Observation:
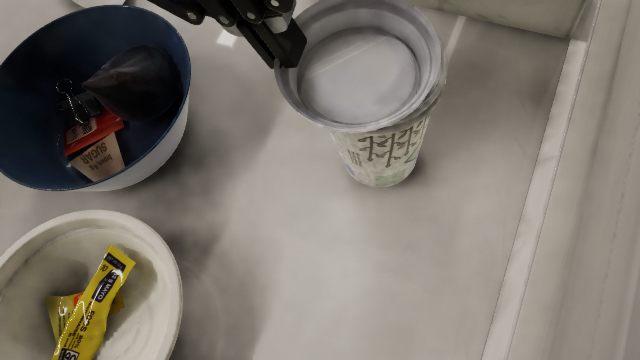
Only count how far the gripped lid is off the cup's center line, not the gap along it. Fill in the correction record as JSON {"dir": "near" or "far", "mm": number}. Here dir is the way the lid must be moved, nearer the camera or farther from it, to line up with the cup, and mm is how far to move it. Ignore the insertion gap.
{"dir": "far", "mm": 17.6}
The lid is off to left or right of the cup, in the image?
Left
